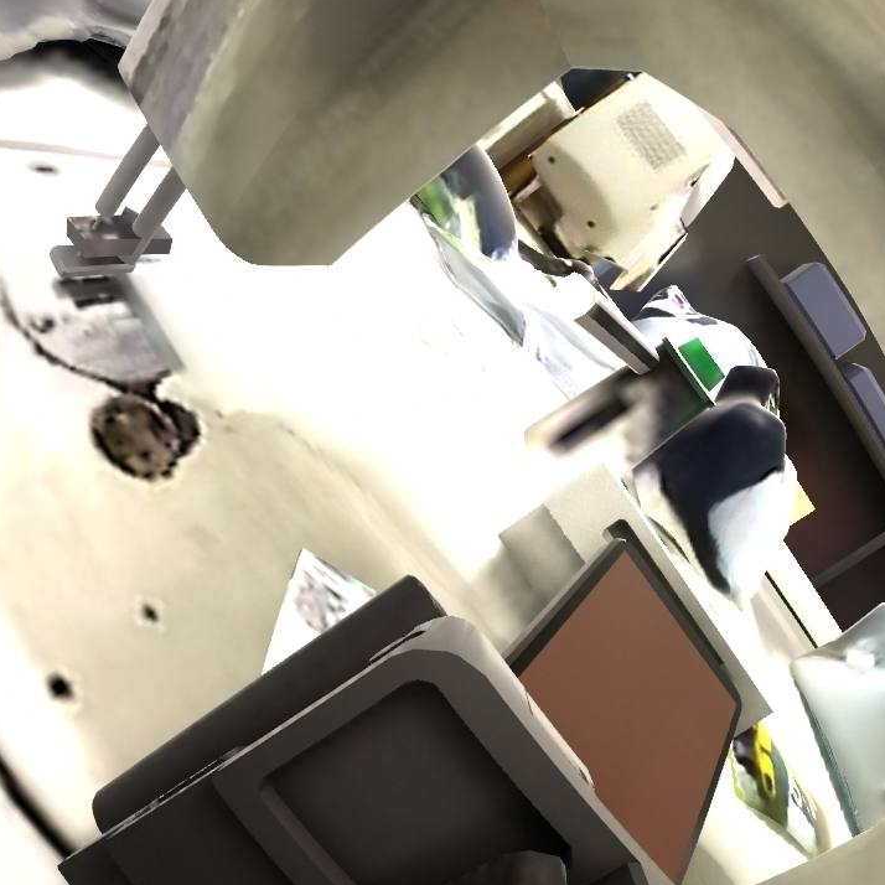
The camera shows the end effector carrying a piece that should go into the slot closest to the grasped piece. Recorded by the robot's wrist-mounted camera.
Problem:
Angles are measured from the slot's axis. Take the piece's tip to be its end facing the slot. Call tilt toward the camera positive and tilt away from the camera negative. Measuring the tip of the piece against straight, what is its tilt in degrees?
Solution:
+11°
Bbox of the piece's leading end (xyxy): [611, 537, 742, 701]
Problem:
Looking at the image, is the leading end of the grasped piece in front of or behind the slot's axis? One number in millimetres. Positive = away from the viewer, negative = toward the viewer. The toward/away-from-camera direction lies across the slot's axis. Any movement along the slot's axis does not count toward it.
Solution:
1.4
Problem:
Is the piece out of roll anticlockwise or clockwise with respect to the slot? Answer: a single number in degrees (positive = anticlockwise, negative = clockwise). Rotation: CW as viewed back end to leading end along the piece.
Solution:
0
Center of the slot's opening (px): [672, 612]
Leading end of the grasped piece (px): [679, 624]
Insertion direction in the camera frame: [0.06, -0.02, 1.00]
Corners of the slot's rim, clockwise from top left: [599, 532], [623, 516], [739, 685], [717, 700]
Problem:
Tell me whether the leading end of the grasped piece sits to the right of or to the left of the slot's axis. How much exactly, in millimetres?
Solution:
1.2 mm right
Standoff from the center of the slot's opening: 13.8 mm
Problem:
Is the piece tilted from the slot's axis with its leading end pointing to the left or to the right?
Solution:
Right
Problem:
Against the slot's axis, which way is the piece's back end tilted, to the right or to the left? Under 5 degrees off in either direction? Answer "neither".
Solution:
Left
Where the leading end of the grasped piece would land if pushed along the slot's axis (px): [676, 614]
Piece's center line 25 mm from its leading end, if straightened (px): [686, 645]
